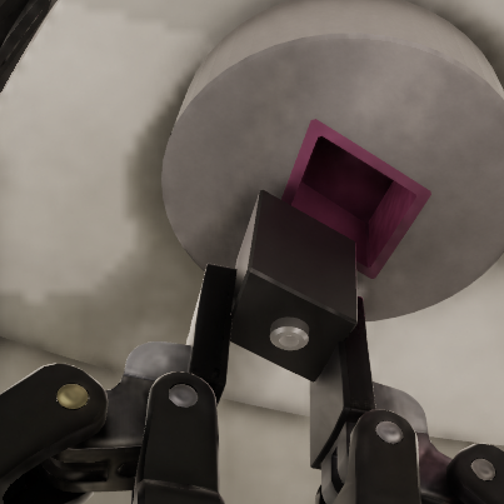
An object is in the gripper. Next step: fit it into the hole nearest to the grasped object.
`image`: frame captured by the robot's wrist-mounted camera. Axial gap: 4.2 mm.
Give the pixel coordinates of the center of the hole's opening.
[347, 207]
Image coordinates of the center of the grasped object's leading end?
[292, 250]
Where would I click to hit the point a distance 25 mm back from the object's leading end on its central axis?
[284, 333]
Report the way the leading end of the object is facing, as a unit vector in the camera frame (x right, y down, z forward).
[0.08, -0.60, 0.79]
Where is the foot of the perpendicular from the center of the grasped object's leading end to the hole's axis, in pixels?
[347, 220]
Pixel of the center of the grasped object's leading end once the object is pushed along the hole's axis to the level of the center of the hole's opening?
[292, 238]
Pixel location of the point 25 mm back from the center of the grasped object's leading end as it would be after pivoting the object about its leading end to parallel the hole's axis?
[285, 334]
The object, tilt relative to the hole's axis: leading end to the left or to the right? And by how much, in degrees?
0°
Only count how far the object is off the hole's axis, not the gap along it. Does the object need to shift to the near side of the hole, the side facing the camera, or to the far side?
near
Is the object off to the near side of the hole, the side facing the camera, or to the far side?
far
